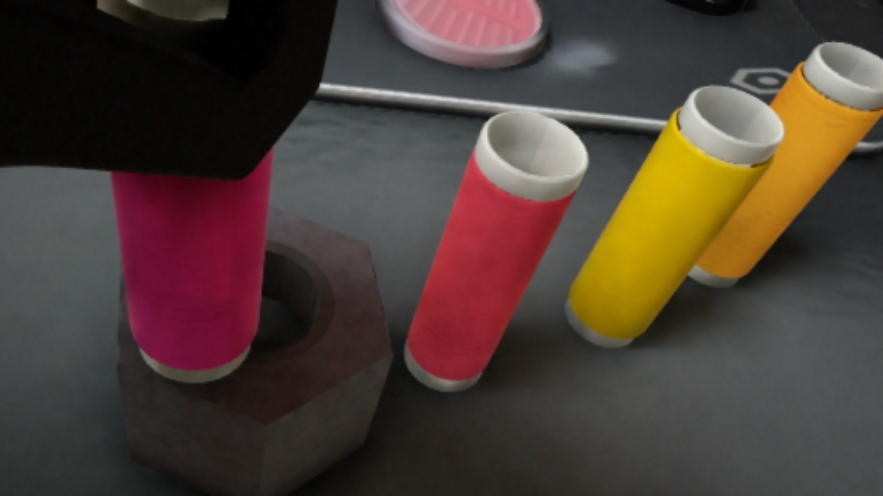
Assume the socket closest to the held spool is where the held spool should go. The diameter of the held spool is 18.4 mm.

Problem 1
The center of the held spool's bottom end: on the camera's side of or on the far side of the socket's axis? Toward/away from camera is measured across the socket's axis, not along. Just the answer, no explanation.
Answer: camera's side
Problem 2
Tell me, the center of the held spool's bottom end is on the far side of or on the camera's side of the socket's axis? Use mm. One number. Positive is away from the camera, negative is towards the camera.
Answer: -9.4
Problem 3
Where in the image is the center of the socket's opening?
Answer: [254, 297]
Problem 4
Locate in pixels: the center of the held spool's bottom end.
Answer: [195, 338]
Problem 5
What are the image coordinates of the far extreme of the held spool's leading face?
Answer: [198, 295]
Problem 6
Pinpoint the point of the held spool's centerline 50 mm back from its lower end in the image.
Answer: [190, 44]
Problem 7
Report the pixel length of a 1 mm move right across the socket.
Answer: 6.2
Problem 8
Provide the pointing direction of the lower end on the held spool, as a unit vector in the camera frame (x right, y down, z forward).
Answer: [-0.15, 0.61, 0.77]
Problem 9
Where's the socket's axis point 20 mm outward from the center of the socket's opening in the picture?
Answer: [262, 207]
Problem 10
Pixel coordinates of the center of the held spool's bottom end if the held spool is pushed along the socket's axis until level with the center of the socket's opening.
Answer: [195, 341]
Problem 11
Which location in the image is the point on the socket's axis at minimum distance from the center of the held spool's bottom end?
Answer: [255, 293]
